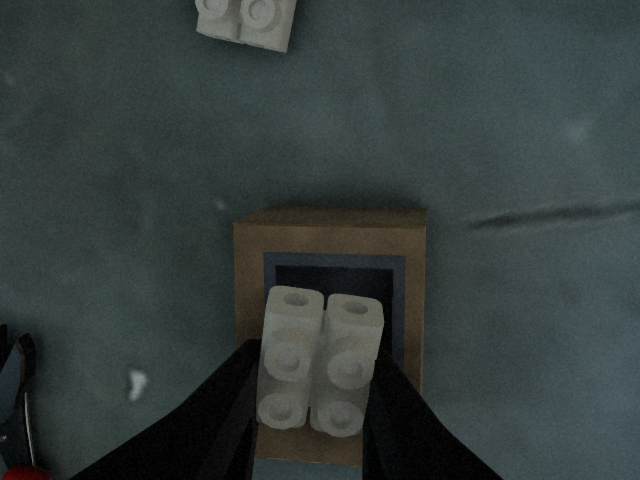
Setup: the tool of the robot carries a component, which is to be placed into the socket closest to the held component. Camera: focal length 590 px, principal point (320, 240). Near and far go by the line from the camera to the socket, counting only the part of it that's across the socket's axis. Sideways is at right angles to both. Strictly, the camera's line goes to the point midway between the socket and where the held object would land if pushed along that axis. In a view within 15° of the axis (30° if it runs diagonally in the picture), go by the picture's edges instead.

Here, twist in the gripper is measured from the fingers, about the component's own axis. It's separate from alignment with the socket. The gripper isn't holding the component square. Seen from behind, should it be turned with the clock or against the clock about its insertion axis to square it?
It should be turned against the clock.
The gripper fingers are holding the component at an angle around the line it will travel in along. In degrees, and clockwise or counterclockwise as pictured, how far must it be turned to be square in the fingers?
4.7 degrees, counterclockwise
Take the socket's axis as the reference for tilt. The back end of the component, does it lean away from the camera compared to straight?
Yes
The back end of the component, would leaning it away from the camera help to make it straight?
No
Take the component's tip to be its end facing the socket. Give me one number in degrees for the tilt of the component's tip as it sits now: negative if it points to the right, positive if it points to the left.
+12.9°
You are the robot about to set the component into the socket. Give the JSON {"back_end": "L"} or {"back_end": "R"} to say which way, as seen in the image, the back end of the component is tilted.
{"back_end": "R"}
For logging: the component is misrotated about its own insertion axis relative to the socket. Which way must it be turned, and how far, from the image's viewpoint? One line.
counterclockwise 9.8 degrees
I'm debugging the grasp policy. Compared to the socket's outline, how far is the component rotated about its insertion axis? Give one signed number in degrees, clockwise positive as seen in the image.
9.8°
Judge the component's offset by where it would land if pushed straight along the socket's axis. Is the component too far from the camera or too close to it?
Too far from the camera, by 1 mm.
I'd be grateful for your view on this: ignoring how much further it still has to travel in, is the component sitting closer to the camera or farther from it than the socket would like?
farther
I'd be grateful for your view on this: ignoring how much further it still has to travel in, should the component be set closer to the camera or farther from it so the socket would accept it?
closer
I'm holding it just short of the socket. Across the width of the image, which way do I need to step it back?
To the right.
